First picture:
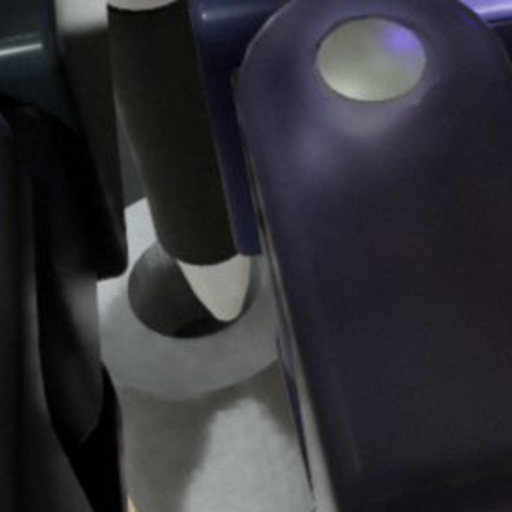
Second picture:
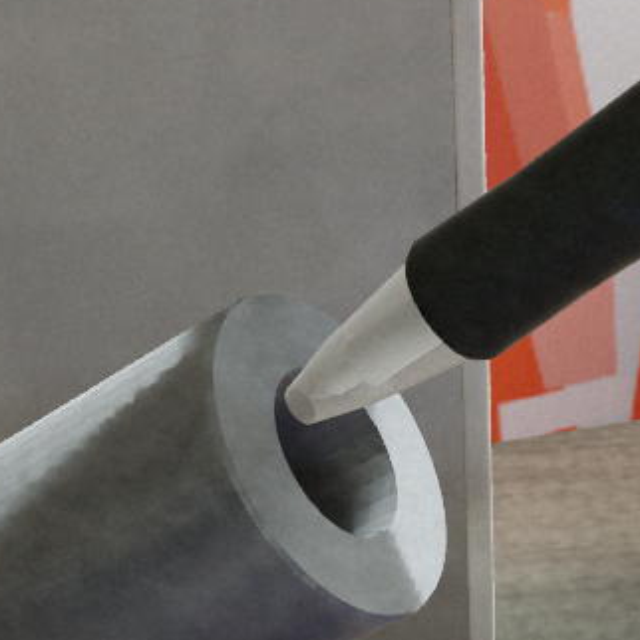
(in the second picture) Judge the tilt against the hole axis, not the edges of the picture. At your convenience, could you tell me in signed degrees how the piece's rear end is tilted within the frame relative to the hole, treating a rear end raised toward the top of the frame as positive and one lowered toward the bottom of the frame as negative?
+5°

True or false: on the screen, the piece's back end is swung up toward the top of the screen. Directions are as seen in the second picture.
True

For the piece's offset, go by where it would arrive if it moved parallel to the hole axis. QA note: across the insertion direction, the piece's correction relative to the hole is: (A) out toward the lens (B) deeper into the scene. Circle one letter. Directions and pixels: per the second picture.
B

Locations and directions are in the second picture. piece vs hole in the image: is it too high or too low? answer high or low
high
